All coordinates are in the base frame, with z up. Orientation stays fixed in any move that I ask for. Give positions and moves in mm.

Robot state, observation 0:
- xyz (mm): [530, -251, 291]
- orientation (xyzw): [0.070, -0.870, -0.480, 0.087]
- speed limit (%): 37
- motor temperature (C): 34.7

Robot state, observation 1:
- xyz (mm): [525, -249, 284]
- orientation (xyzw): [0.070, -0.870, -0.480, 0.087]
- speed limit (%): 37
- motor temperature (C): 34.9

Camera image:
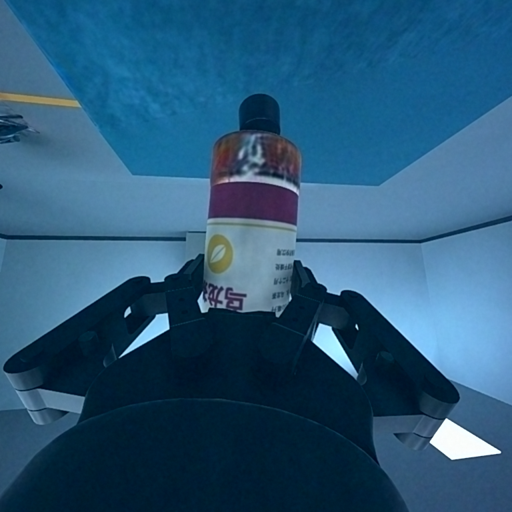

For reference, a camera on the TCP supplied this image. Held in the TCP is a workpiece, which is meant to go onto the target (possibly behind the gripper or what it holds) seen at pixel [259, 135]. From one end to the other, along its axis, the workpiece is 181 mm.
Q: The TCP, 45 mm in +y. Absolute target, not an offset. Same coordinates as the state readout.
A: [525, -204, 284]
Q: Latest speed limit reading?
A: 37%
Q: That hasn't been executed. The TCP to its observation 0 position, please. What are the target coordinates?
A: [530, -251, 291]
